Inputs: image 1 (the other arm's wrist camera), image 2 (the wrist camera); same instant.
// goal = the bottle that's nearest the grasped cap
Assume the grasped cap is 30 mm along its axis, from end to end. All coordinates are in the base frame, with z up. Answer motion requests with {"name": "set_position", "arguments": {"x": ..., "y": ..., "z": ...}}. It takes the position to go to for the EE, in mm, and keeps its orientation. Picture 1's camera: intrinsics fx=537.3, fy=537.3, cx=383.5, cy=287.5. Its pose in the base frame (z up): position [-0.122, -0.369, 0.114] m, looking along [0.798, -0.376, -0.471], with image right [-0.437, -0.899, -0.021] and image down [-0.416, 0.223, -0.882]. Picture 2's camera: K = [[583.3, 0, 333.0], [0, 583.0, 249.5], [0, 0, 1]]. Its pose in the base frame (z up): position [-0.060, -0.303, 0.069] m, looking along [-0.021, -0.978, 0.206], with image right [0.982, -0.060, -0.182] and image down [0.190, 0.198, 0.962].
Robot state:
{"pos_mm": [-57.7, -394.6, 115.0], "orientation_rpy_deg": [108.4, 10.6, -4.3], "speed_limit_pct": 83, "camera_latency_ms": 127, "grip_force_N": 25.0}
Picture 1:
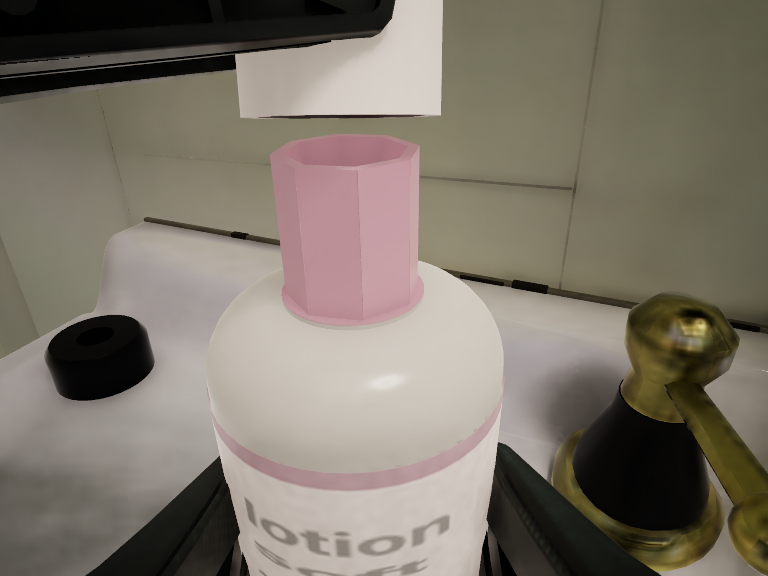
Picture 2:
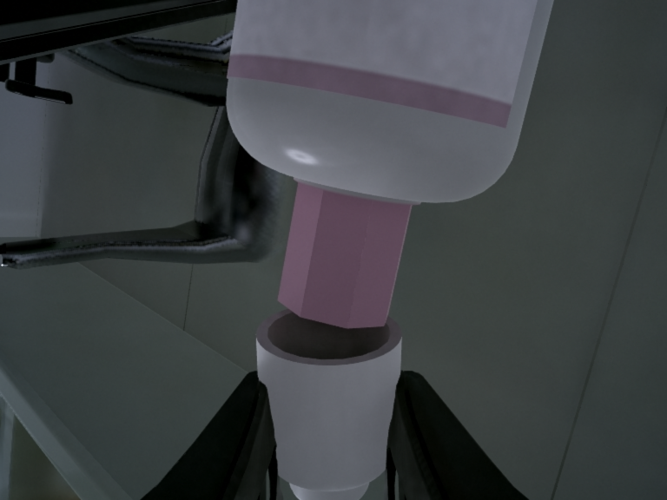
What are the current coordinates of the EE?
[-57.7, -394.6, 115.0]
